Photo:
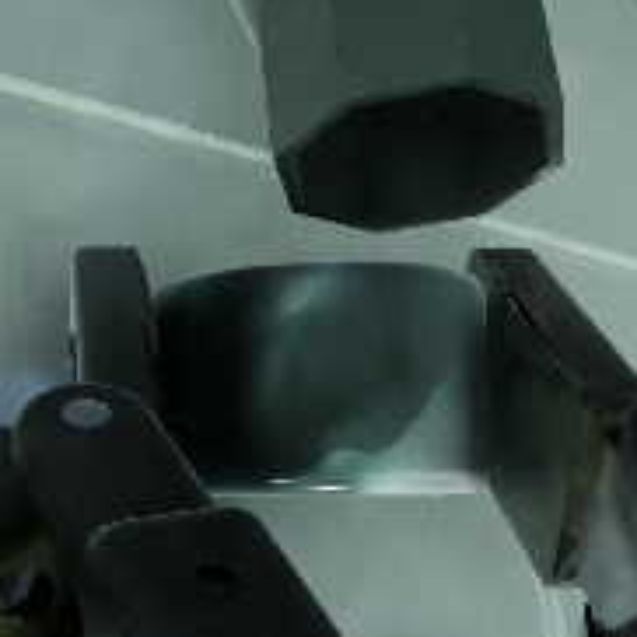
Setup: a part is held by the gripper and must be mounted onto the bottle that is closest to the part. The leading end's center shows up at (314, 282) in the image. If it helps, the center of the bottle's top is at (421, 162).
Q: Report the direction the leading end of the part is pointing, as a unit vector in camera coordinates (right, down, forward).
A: [-0.01, -0.99, 0.10]
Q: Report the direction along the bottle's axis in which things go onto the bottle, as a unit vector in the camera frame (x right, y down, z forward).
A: [-0.02, -0.91, 0.42]
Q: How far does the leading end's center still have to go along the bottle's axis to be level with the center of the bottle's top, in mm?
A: 9.1 mm
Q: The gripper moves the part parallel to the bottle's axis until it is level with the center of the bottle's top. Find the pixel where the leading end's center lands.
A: (305, 210)
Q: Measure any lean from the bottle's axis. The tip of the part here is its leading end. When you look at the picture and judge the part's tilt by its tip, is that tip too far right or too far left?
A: The tip is too far right.
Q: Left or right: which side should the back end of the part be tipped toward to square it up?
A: Right
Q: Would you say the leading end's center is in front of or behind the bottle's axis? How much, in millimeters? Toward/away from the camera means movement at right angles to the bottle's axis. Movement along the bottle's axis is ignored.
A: Behind, 6.6 mm
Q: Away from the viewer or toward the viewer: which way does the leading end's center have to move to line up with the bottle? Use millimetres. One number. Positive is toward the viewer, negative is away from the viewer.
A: 6.6
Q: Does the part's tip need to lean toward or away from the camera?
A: It needs to lean away from the camera.
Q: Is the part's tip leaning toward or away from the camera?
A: It's leaning toward the camera.
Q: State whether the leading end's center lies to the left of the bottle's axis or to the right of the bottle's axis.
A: Left
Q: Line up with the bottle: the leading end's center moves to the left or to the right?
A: Right
